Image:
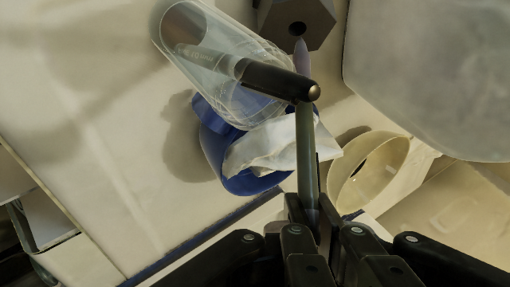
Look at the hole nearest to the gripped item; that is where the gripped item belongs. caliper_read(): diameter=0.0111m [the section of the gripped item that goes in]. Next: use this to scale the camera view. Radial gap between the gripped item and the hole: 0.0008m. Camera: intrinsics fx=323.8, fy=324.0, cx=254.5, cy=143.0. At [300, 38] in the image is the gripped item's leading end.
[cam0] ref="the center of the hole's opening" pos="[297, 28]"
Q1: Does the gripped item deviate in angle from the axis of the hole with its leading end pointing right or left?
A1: Right
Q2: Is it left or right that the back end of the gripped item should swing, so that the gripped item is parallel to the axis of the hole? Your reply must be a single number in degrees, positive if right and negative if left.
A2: 4
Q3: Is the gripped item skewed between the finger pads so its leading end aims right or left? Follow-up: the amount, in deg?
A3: 1° right
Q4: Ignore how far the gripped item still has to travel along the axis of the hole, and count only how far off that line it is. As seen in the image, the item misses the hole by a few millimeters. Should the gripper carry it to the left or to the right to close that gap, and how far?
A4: To the left, 1.1 mm
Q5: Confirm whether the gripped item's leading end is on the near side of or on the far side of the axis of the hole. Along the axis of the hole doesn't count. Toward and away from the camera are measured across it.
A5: Near side
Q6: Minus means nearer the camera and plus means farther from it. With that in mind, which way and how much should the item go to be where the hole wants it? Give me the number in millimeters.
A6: +6.8 mm
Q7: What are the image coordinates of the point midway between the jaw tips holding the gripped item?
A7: [303, 209]
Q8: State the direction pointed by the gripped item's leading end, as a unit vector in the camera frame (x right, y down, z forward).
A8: [0.03, -0.88, 0.48]
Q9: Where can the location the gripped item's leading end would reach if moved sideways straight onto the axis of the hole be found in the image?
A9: [299, 46]
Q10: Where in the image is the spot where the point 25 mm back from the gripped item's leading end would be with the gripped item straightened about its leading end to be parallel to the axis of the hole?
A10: [304, 67]
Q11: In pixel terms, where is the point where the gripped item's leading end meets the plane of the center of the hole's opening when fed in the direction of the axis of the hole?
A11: [297, 20]
